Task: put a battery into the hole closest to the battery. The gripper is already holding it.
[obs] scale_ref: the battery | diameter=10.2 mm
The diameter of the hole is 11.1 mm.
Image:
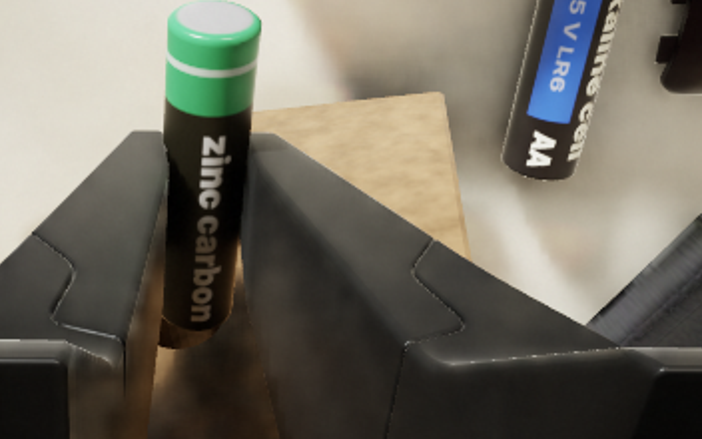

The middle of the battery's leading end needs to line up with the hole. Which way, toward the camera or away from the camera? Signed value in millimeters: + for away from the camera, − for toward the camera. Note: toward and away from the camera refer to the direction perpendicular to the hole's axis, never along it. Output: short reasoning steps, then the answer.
Leading end at (193, 311), hole at (183, 321)
Gap along the axis ≈ 3.0 mm
Pushed straight in, it lands at (197, 328)
Its miss has a component of 10.3 px toward the camera
Scale that way ≈ 4.58 px/mm
Offset = 10.3 / 4.58 = 2.2 mm
Answer: 2.2
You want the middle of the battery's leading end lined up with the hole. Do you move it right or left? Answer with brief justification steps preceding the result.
Leading end at (193, 311), hole at (183, 321)
Gap along the axis ≈ 3.0 mm
Pushed straight in, it lands at (197, 328)
Its miss has a component of 11.9 px right
Scale that way ≈ 7.18 px/mm
Offset = 11.9 / 7.18 = 1.7 mm
Answer: left
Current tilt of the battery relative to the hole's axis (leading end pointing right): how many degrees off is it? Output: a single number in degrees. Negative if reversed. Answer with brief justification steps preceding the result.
Leading end at (193, 311)
30 mm back along its center line: (206, 127)
If it were straight, that would be at (144, 118)
The difference has a component of 57.4 px right
At about 8.36 px/mm, that's 57.4 / 8.36 = 6.9 mm
Its tail end leans asin(6.9 / 30) = 13° that way, so its leading end points left
Answer: -13
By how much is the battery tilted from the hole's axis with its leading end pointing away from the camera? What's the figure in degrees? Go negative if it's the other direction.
9
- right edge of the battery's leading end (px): (229, 308)
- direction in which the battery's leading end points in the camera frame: [-0.02, 0.83, 0.55]
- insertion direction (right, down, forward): [0.23, 0.87, 0.43]
